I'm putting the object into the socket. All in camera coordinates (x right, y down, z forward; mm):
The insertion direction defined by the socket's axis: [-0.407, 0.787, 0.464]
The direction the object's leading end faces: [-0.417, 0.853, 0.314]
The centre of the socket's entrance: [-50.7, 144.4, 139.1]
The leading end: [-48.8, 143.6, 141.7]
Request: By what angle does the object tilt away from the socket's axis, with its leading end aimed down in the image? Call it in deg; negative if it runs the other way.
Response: 9
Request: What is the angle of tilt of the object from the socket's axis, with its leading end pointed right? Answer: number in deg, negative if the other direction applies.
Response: -1
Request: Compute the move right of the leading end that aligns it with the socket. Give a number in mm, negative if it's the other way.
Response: -2.0
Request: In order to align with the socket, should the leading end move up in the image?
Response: no
